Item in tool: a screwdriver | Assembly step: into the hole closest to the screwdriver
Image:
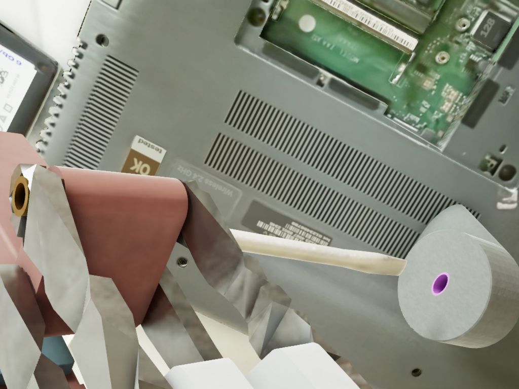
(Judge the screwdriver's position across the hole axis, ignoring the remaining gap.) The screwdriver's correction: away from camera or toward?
Away from the camera.
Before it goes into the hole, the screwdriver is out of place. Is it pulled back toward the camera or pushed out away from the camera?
Pulled back
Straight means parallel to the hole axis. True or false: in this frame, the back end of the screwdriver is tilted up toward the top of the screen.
False
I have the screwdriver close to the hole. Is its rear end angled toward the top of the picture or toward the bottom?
Bottom
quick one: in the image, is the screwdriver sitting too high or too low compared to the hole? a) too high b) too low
a
